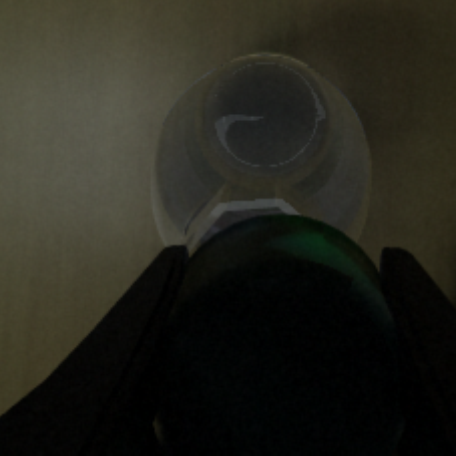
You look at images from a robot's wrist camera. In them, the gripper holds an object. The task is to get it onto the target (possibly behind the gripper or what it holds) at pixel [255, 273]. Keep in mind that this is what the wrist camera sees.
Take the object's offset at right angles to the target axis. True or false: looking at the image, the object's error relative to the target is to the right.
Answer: True

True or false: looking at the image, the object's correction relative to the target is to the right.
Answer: False

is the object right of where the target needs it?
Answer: yes

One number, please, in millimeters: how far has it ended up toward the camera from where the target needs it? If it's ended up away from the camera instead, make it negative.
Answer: -3.5 mm
